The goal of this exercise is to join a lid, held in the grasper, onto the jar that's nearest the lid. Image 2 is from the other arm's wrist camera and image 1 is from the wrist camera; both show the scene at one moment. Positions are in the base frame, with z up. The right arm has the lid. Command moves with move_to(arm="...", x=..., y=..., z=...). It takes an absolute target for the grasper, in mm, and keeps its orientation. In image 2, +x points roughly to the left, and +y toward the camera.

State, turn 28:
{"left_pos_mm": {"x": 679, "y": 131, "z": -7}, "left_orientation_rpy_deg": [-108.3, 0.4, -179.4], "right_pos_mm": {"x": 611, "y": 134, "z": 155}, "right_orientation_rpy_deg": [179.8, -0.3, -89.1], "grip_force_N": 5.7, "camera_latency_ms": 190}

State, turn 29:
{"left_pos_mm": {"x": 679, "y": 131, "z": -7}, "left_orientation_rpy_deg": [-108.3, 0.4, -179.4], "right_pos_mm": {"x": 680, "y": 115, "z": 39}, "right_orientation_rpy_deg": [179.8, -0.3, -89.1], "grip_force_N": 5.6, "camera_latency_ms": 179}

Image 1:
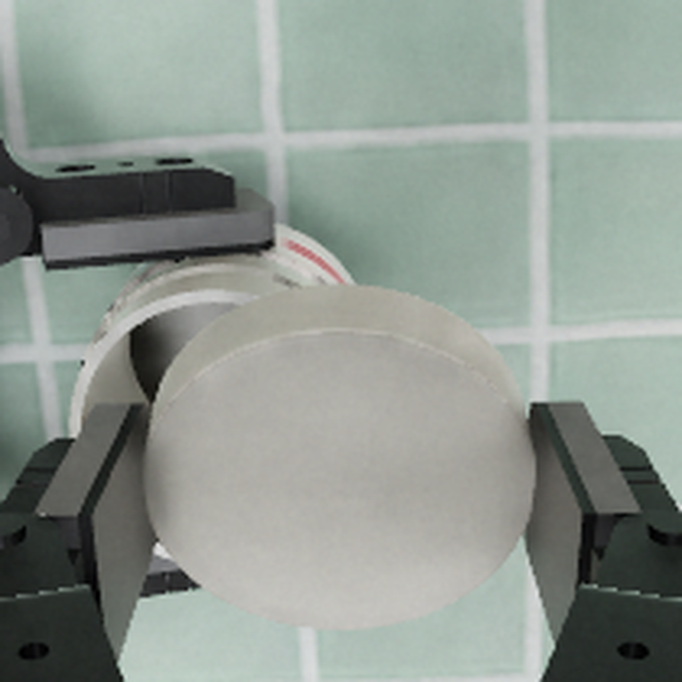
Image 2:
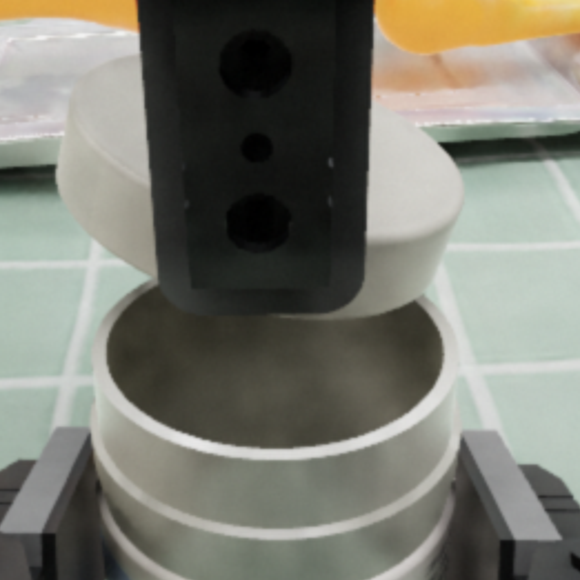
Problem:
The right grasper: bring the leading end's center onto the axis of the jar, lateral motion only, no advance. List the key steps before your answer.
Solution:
Now at {"x": 680, "y": 115, "z": 39}
Move by {"x": -3, "y": 18, "z": 0}
x: 680 - 3 = 677
y: 115 + 18 = 133
z: 39 + 0 = 39
Answer: move_to(arm="right", x=677, y=133, z=39)
